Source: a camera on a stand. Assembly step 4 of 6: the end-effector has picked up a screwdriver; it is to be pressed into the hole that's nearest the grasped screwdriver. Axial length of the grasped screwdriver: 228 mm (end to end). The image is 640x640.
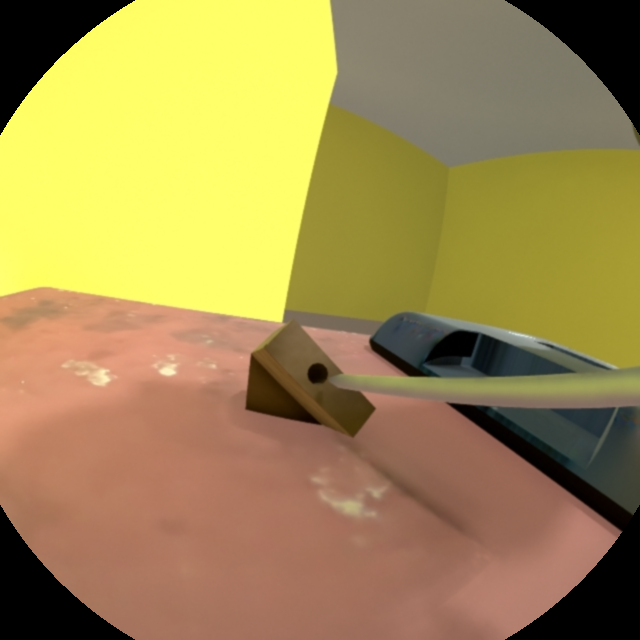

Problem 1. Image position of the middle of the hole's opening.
(317, 373)

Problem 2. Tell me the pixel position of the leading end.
(330, 379)

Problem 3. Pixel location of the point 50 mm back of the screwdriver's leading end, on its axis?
(470, 390)

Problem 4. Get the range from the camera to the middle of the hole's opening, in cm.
8.5 cm

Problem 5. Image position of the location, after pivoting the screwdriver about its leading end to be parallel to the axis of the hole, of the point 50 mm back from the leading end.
(470, 381)

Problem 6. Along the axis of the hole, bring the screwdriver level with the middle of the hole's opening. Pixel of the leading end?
(324, 379)

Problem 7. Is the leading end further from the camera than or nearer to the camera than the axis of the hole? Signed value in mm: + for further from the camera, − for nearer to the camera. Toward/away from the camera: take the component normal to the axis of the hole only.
2.4

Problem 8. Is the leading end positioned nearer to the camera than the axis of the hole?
no

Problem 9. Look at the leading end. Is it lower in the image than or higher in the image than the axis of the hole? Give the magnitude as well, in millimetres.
lower, 1.8 mm
